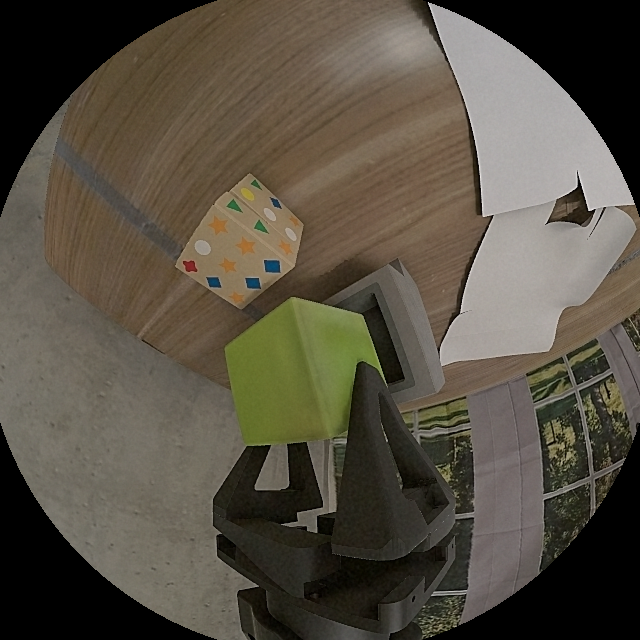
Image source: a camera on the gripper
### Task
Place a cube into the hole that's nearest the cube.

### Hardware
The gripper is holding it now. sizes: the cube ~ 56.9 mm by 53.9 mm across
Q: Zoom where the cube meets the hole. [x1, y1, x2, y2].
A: [210, 230, 450, 470]
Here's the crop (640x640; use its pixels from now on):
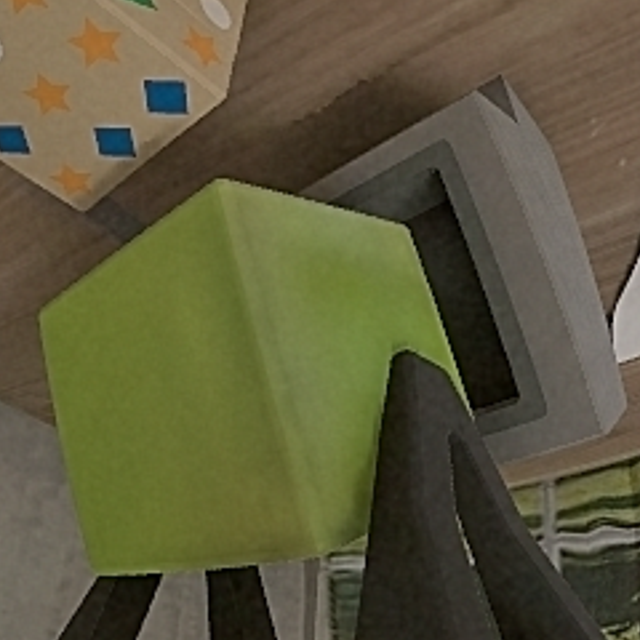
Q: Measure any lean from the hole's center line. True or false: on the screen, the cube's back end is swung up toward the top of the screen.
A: True
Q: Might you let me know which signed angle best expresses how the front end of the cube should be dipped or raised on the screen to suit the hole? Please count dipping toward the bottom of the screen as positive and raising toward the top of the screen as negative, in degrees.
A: -2°
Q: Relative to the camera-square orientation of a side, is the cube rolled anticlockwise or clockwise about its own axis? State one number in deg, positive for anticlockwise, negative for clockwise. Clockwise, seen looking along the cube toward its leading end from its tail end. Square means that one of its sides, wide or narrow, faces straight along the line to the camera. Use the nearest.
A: 10
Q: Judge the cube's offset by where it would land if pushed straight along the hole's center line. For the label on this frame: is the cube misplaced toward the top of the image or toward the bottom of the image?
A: Bottom
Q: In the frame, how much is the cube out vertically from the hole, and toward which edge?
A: 13 mm, toward the bottom edge
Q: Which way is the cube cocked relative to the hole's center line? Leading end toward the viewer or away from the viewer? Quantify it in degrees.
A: 0°
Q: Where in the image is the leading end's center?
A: x=342, y=383
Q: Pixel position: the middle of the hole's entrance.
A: x=370, y=324
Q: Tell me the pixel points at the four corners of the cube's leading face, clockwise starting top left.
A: x=229, y=316, x=408, y=223, x=491, y=466, x=283, y=516
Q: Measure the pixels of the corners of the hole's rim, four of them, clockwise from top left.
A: x=252, y=262, x=436, y=163, x=522, y=401, x=309, y=463
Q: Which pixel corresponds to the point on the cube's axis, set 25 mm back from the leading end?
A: x=270, y=393
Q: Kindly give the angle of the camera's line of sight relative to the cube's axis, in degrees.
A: 34
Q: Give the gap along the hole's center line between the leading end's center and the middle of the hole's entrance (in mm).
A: 12
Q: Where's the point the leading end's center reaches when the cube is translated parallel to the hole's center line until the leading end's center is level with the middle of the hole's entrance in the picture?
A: x=368, y=378
